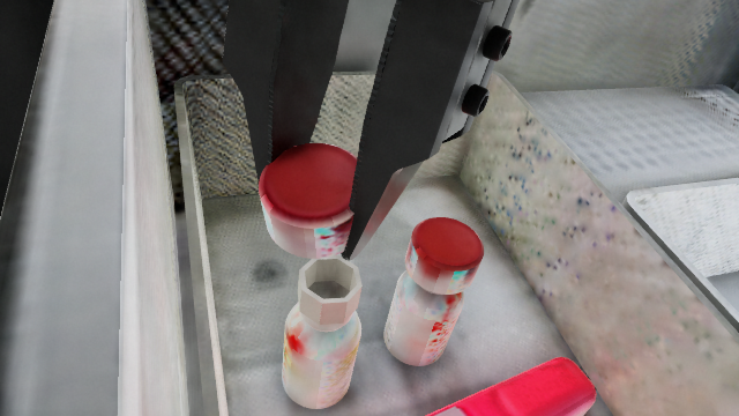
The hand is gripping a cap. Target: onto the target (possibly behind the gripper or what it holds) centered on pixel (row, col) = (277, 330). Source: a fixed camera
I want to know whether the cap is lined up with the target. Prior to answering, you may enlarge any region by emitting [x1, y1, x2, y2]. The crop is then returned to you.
[120, 76, 460, 416]
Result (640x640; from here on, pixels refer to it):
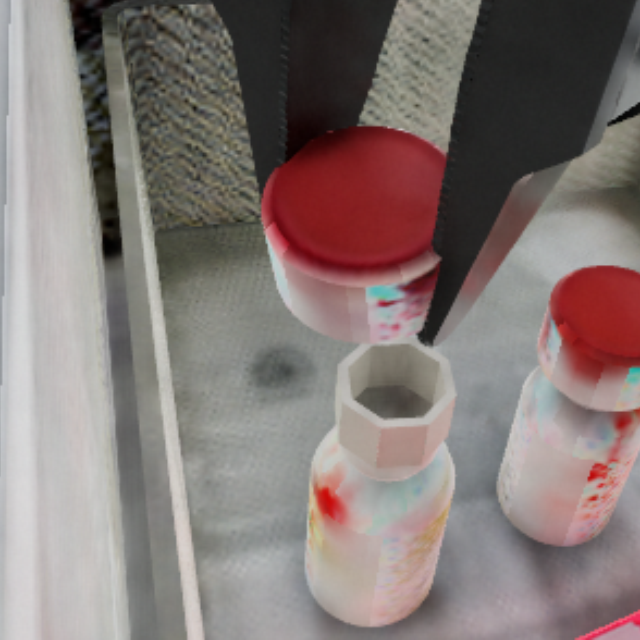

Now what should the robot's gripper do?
Swing the cap's upper end 6 degrees to the right and 11 degrees away from the viewer, pivoting on its lower end. Move the cap 5.2 mm to the right and 8.4 mm away from the viewer. Then guide it straight on.

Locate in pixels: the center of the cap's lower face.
(371, 264)

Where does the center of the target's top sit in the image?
(396, 379)

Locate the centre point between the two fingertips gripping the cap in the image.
(362, 300)

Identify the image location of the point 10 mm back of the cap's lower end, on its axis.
(367, 211)

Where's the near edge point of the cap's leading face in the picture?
(361, 346)

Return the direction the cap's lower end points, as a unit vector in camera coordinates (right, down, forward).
[-0.03, 0.60, 0.80]

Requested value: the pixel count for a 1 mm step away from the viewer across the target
5.3

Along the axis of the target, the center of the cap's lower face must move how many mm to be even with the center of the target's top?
30.8 mm

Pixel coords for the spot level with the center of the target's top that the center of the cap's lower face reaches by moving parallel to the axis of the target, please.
(354, 421)
